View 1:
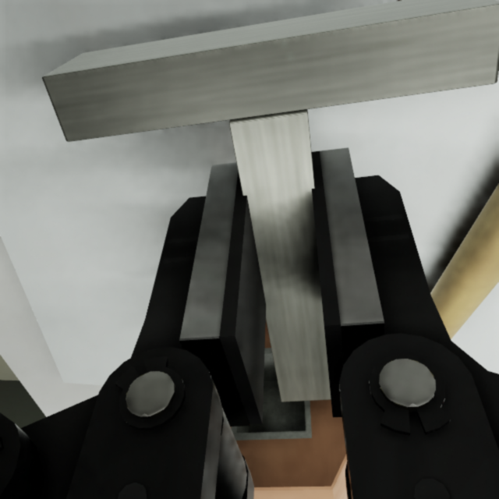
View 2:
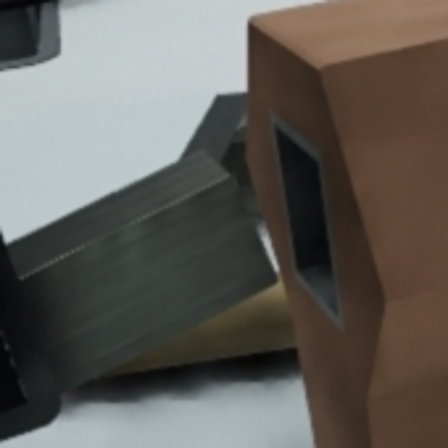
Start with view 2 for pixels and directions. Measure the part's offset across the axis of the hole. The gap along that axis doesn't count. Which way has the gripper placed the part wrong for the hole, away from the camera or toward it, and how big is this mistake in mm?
Away from the camera, 8.2 mm.
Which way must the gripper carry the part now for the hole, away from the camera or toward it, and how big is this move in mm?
Toward the camera, 8.2 mm.
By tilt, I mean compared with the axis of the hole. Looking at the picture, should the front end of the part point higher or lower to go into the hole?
lower
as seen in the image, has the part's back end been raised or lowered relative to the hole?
it's been lowered.
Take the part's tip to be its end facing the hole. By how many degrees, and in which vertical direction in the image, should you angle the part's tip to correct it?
12.1° down
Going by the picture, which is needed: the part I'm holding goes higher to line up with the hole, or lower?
lower
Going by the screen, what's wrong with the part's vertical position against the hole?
It's high
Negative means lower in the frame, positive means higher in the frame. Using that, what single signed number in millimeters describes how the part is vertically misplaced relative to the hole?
+2.5 mm
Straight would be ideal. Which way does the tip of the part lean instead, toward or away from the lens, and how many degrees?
Toward the lens, 5.1°
